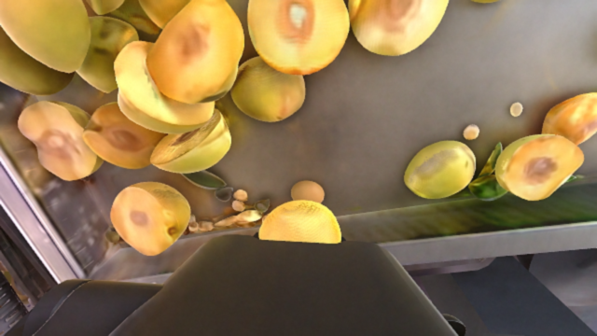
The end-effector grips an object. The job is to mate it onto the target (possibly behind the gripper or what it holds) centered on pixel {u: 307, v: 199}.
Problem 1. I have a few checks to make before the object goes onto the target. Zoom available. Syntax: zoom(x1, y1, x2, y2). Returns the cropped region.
zoom(200, 140, 370, 310)
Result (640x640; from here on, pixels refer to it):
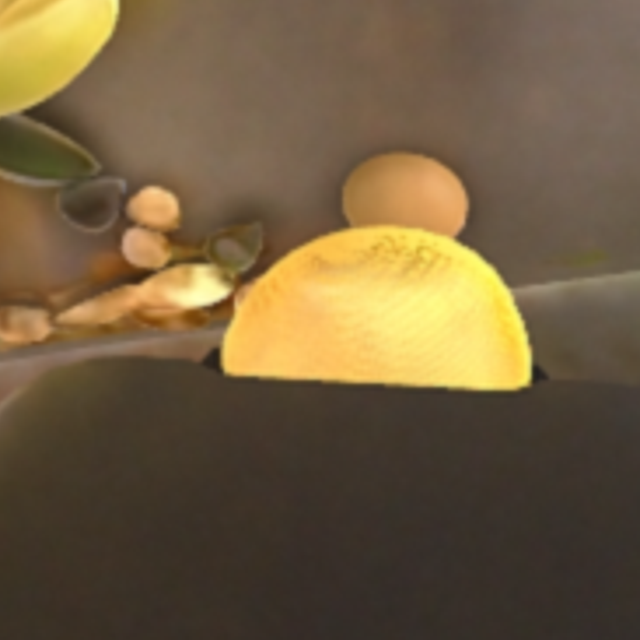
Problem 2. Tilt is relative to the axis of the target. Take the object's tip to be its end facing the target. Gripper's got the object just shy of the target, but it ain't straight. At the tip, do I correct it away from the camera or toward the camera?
Toward
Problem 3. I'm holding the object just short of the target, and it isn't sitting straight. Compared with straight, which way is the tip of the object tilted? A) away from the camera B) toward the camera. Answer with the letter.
A
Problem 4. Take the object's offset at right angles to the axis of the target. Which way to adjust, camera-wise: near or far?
Far.
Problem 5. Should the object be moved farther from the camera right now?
Yes
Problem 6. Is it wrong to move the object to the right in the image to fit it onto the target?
No
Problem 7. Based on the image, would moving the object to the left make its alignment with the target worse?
Yes
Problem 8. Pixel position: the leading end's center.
[381, 382]
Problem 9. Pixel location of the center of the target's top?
[404, 224]
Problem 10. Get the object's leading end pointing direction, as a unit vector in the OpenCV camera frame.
[0.04, -0.30, 0.95]
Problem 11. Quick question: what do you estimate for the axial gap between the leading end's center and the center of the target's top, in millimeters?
70
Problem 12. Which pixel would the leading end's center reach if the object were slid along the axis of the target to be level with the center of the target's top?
[394, 196]
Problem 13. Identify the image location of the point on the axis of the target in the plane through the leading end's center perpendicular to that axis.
[395, 418]
